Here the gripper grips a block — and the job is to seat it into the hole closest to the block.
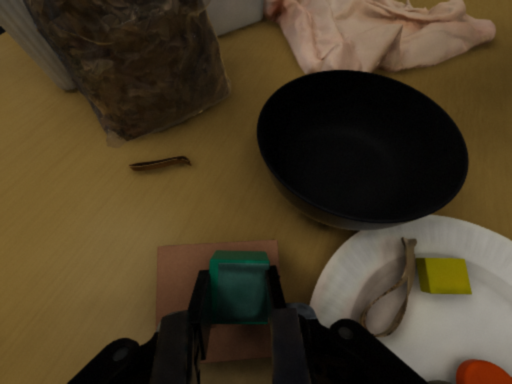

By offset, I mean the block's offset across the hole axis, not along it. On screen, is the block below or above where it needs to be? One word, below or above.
above
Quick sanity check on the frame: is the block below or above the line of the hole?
Above
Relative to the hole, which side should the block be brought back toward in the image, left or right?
Left
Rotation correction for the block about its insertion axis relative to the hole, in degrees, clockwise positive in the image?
-5
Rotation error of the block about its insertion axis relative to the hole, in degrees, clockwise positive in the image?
+5
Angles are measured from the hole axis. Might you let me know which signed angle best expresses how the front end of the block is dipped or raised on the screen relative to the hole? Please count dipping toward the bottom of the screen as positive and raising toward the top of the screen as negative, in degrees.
-9°
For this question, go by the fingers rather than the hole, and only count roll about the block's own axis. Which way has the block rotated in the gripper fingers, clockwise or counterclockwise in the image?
Clockwise
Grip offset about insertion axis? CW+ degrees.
+6°
